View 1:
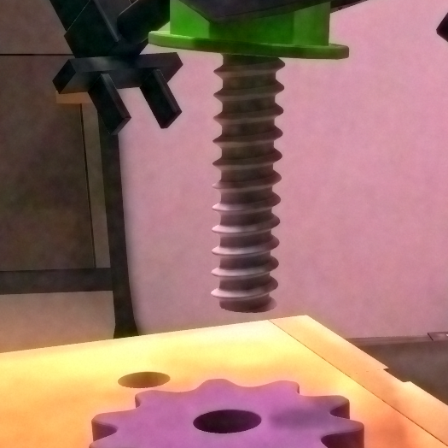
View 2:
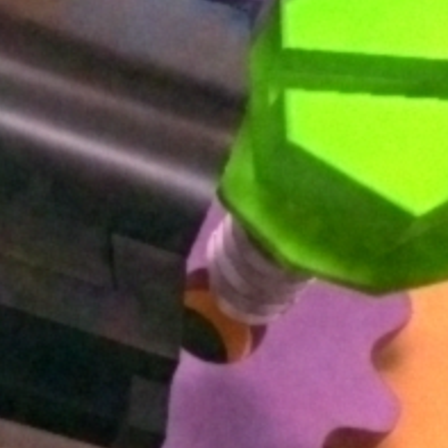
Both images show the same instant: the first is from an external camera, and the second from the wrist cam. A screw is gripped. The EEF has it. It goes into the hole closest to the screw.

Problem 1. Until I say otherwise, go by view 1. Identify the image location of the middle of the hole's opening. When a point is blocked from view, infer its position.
(227, 420)

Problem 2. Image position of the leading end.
(247, 306)

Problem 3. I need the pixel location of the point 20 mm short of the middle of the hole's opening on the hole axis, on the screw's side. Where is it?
(222, 323)

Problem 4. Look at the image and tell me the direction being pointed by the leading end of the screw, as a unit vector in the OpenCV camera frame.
[-0.08, 0.94, 0.33]

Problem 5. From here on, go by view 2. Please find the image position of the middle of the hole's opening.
(217, 314)

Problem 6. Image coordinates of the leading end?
(250, 281)

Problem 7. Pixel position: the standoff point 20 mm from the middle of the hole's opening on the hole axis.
(254, 255)

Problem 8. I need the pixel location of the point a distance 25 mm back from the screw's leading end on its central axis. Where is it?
(309, 208)

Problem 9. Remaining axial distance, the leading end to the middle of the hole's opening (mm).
24 mm

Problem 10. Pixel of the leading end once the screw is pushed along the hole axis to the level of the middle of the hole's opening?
(205, 349)

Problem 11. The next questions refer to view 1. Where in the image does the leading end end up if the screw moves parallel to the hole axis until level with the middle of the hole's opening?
(252, 422)

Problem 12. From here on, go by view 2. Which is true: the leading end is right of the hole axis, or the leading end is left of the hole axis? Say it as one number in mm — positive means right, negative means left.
-1

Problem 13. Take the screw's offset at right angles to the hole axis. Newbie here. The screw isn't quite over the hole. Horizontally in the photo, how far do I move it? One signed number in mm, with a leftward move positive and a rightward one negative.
-1 mm

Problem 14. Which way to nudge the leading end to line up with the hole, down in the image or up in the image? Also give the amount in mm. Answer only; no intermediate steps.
5 mm up

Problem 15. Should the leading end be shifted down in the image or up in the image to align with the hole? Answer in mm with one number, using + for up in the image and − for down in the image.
5

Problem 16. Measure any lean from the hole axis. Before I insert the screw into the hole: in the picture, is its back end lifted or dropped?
Dropped

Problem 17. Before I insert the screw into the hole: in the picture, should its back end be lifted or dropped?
Lifted

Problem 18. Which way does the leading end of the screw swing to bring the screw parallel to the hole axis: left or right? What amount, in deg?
1° right

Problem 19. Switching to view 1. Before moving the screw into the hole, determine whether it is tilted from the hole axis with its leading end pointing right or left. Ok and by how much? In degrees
4° left

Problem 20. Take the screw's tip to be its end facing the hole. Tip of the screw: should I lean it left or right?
Right.
